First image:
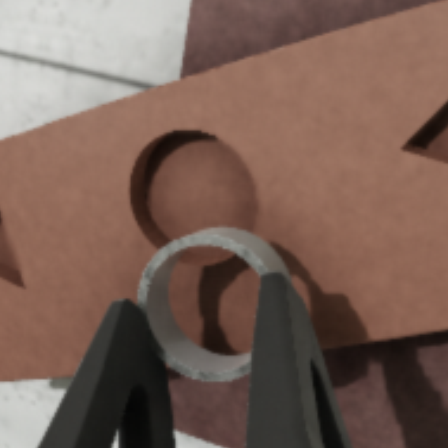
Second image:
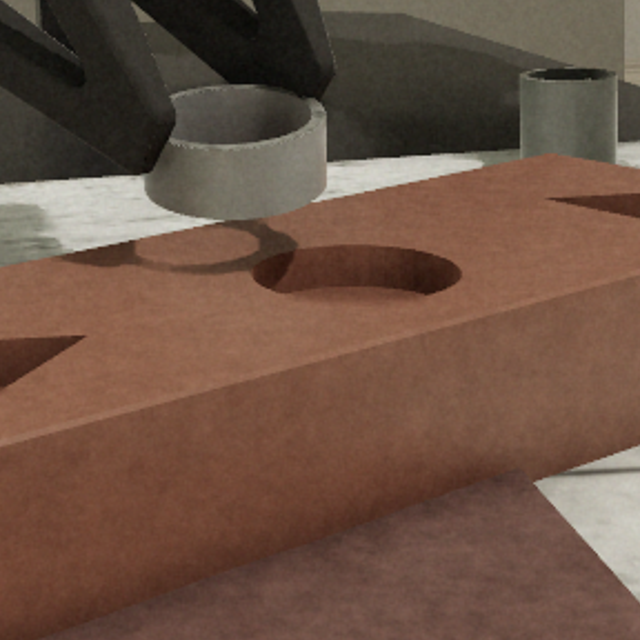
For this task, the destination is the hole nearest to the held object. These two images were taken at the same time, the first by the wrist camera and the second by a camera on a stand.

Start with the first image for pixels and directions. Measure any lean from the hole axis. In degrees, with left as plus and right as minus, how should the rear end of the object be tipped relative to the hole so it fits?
+3°

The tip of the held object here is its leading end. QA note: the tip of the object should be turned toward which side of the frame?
Right

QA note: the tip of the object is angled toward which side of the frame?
Left

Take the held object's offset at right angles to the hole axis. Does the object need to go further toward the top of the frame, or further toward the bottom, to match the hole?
Further toward the top

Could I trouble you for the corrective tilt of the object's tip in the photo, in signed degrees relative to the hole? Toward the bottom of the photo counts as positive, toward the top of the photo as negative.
-10°

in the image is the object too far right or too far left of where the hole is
too far right

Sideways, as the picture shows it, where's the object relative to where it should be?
Too far right
